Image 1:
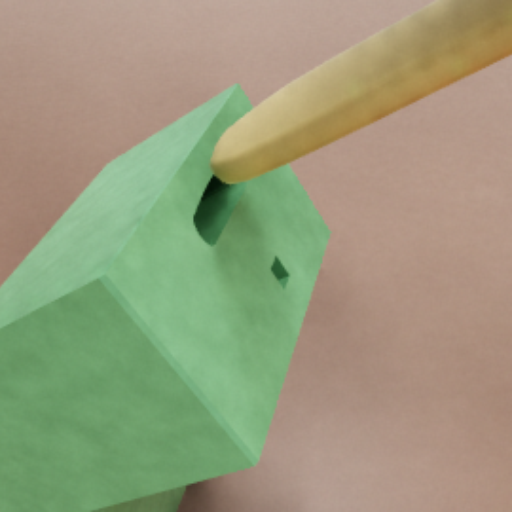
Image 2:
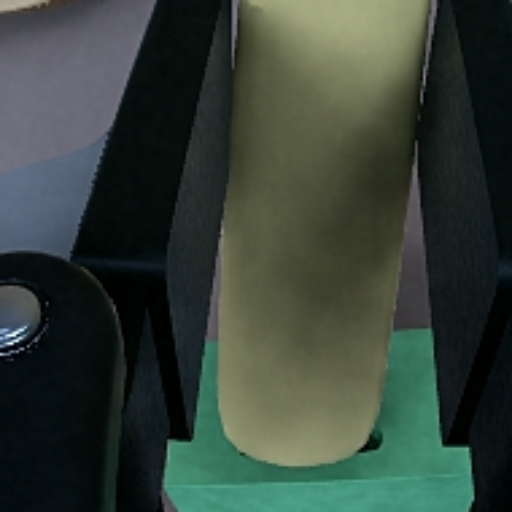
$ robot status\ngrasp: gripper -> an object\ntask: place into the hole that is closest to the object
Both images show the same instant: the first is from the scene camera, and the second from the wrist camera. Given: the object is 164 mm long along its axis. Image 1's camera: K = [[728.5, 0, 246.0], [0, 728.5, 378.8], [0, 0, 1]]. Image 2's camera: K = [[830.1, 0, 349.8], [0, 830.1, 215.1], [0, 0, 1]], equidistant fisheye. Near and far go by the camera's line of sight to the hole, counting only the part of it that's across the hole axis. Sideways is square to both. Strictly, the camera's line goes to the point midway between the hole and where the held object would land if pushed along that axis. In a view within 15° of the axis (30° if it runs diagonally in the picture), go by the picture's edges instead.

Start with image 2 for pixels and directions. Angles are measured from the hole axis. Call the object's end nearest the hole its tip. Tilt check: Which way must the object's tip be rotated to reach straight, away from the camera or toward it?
The tip must be rotated 4° toward the camera.
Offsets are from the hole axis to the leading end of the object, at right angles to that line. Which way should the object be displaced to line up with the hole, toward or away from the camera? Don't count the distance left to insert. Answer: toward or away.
away
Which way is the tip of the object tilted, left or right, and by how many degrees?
Left, 10 degrees
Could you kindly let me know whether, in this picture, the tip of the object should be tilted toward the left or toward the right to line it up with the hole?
The tip should be tilted toward the right.
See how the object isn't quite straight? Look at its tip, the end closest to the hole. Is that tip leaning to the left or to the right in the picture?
Left
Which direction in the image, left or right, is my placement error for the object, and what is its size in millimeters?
Left, 3.3 mm
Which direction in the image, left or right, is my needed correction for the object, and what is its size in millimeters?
Right, 3.3 mm
